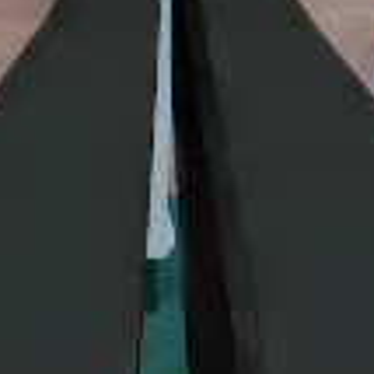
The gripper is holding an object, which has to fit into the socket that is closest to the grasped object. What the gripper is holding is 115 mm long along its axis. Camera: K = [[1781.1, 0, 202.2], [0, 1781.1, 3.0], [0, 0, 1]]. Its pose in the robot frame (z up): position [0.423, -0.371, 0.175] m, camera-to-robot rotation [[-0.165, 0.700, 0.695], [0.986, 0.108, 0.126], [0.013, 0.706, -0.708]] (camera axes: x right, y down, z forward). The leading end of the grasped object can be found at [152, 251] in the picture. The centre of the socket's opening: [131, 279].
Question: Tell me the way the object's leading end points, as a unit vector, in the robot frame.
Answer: [0.99, 0.12, 0.07]
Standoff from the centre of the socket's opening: 3.1 mm
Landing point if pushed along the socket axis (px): [152, 267]
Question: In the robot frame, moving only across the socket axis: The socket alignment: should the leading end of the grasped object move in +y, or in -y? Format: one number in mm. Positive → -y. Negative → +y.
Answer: 2.3
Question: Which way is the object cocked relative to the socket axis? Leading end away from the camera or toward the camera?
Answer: Toward
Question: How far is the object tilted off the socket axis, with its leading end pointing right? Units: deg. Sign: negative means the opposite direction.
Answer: 0
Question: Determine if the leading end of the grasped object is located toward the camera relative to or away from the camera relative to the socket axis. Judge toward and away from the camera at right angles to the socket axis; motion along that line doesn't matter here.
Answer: Away
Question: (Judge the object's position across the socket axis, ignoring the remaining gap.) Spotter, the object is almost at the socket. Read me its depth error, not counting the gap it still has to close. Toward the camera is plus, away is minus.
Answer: -1.6 mm
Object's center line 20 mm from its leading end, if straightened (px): [156, 133]
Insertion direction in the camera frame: [-0.04, 0.71, 0.71]
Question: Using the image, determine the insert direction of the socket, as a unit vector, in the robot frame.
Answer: [0.99, 0.13, 0.00]
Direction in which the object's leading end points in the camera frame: [-0.04, 0.76, 0.65]
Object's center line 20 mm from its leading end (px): [157, 122]
